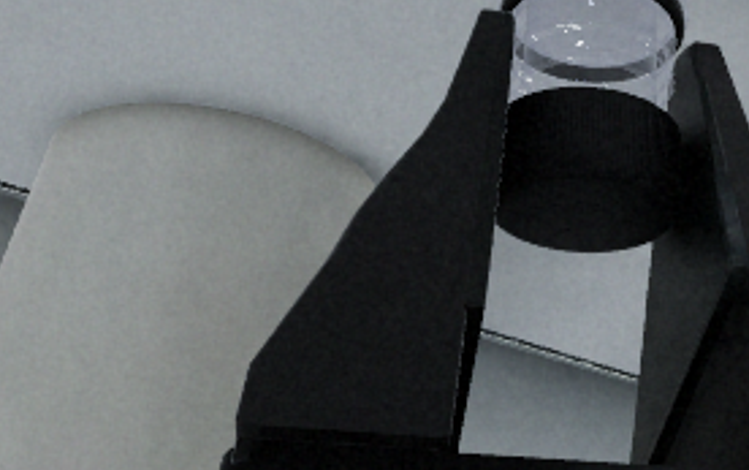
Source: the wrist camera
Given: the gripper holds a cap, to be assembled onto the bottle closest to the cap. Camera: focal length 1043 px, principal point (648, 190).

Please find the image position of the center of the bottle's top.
(588, 101)

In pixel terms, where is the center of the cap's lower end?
(586, 137)

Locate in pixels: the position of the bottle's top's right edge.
(666, 105)

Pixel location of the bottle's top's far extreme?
(586, 140)

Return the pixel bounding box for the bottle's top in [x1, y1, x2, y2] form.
[509, 57, 665, 140]

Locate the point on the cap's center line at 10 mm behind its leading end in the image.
(583, 193)

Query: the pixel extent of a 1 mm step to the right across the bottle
6.3

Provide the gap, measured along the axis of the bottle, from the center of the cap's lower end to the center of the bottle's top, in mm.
5.4

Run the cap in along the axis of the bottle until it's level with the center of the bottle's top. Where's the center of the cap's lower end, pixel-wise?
(588, 107)

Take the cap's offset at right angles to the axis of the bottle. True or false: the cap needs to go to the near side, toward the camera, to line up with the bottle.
True

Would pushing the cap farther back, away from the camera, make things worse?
Yes
